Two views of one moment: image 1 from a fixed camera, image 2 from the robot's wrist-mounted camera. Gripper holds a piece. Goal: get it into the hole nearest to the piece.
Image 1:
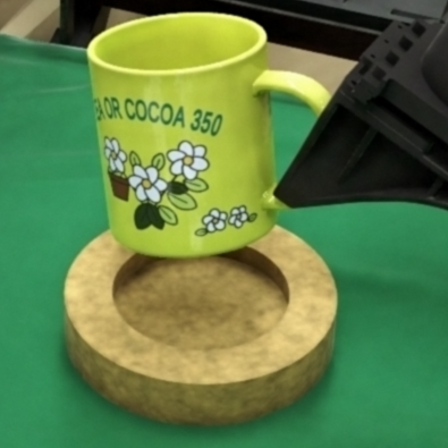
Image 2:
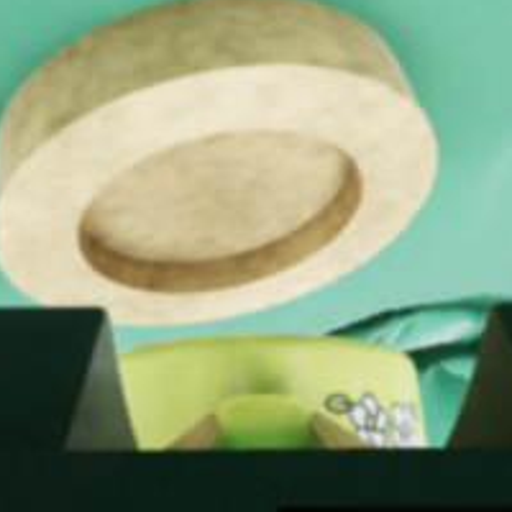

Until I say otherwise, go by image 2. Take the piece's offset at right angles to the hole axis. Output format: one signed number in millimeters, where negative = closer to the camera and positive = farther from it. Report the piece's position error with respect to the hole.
4
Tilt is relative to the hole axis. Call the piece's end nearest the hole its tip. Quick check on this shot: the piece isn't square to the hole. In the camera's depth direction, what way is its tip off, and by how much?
Toward the camera, 10.9°
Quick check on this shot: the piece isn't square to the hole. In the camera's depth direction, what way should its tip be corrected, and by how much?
Away from the camera, 10.9°
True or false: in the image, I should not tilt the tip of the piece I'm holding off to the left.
False
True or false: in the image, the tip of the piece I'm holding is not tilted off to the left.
True
